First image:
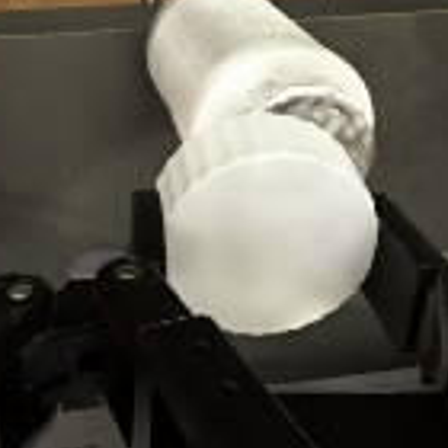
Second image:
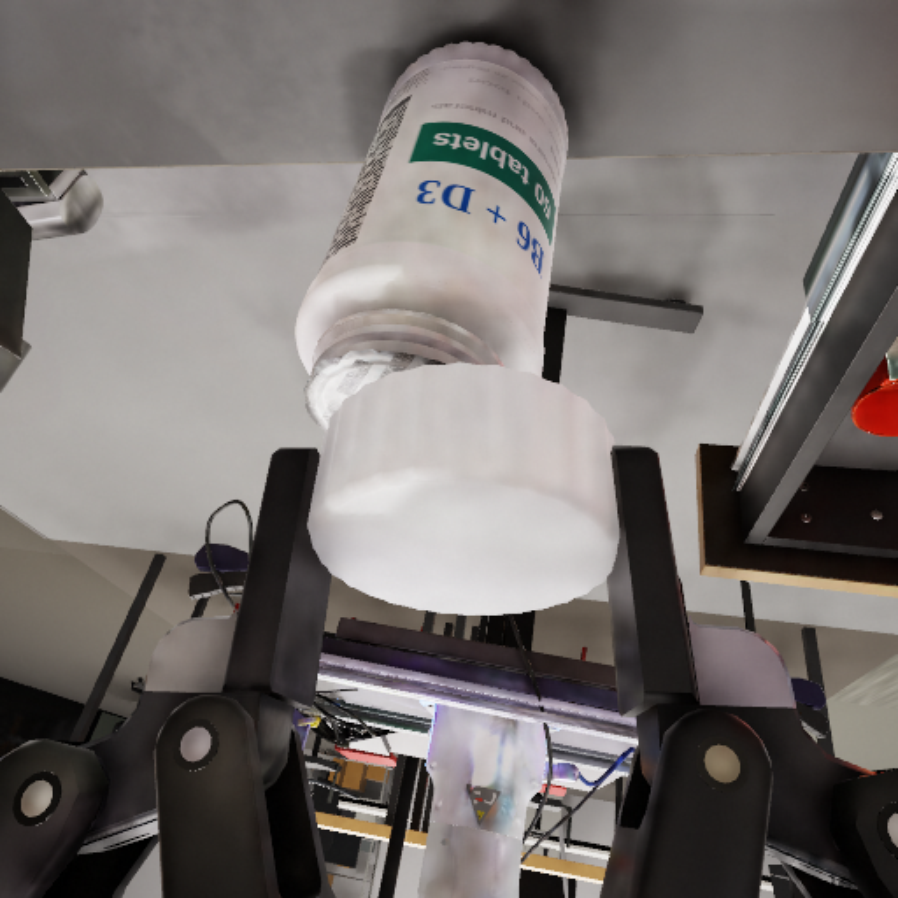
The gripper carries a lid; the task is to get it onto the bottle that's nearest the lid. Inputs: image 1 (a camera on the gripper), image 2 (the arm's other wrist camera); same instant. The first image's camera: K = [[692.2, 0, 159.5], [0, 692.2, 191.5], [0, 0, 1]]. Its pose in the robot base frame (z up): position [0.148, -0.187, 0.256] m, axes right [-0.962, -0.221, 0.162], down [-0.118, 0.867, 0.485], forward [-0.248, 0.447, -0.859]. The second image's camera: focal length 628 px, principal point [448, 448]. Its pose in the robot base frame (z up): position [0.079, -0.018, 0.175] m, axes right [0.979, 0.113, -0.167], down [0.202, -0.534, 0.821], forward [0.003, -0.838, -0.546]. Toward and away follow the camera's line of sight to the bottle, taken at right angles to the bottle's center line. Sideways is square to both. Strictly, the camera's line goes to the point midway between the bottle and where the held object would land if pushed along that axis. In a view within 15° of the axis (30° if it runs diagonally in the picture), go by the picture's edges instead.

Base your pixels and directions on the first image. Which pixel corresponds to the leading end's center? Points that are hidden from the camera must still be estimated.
[254, 207]
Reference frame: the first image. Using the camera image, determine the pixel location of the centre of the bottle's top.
[300, 161]
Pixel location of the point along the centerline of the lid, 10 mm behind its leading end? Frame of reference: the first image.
[261, 229]
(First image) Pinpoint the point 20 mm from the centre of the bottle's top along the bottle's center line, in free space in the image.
[329, 199]
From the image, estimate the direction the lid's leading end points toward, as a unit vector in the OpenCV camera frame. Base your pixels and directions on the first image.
[-0.05, -0.51, 0.86]
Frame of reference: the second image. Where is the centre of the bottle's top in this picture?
[402, 421]
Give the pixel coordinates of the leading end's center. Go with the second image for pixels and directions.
[468, 461]
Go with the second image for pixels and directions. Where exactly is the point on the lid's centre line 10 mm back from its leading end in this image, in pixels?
[465, 509]
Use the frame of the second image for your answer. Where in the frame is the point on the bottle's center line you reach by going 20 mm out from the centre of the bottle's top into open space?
[380, 508]
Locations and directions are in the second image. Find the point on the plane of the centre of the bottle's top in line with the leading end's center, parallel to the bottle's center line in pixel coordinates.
[477, 409]
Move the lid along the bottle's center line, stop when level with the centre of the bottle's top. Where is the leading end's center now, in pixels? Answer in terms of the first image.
[241, 184]
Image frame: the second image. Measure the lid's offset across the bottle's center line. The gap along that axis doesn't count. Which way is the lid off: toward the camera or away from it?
Toward the camera, 9.1 mm.
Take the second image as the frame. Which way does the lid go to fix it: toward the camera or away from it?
Away from the camera, 9.1 mm.
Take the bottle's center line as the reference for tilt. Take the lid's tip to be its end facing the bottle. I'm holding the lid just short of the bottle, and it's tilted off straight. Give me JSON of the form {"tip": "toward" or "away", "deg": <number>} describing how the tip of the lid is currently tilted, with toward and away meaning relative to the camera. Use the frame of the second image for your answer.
{"tip": "away", "deg": 3}
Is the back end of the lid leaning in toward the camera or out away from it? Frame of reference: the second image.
toward
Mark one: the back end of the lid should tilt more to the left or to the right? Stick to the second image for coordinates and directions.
left
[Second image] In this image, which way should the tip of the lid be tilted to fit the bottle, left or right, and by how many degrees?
Right, 6 degrees
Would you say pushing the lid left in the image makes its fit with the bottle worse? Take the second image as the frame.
No
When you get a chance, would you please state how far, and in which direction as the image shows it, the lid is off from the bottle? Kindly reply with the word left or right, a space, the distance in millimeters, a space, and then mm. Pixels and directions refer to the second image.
right 13.7 mm
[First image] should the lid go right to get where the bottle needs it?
yes
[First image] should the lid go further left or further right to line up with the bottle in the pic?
further right
